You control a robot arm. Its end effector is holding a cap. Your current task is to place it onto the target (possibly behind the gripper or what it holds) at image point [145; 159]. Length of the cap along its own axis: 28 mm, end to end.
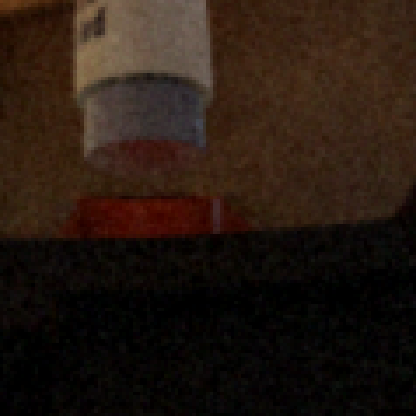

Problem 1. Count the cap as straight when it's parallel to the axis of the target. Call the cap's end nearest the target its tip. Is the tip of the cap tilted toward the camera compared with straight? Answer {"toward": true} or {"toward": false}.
{"toward": true}
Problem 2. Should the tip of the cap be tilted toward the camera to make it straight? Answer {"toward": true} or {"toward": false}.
{"toward": false}
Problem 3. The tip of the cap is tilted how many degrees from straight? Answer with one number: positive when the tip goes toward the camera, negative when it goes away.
+18°
